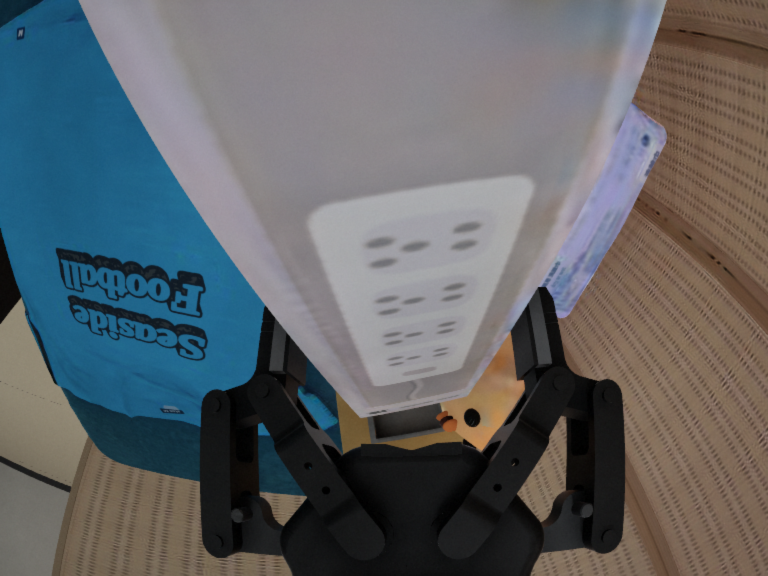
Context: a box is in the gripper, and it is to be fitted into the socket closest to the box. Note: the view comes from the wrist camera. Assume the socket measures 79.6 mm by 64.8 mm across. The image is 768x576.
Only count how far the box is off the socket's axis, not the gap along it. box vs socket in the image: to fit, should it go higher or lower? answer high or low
low

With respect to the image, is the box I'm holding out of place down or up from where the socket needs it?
up

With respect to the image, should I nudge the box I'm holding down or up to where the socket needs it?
down
